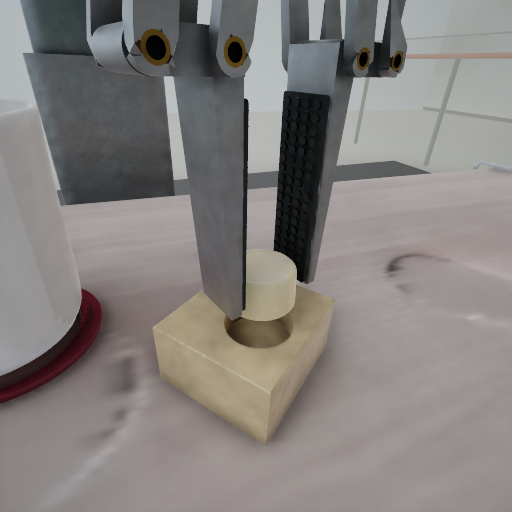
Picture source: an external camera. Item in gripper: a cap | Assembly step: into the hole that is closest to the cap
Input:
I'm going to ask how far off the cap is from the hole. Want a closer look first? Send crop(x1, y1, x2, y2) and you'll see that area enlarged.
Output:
crop(210, 220, 350, 360)
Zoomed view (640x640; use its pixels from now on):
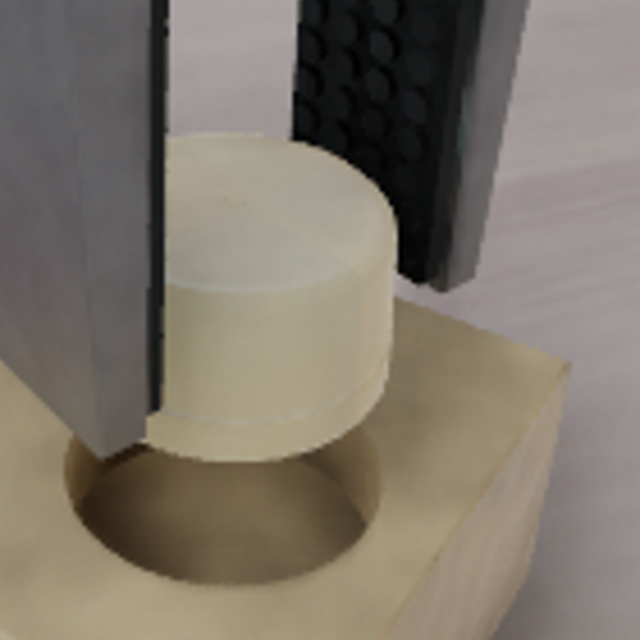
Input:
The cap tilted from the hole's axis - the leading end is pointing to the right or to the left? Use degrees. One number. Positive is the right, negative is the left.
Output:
0
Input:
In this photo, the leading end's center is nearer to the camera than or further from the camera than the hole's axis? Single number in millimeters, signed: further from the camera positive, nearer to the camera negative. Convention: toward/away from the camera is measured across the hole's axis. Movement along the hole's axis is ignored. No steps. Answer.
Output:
3
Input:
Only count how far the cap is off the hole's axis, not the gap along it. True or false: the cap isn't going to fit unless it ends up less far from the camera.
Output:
True
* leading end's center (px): (228, 357)
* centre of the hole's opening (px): (223, 466)
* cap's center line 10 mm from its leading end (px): (233, 270)
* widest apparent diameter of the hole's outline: 319 px
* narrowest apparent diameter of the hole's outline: 219 px
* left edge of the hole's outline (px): (65, 456)
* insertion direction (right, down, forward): [-0.04, 0.86, 0.51]
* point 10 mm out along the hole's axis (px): (228, 386)
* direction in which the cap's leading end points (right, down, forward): [-0.03, 0.86, 0.51]
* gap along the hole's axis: 11 mm
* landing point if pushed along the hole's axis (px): (223, 445)
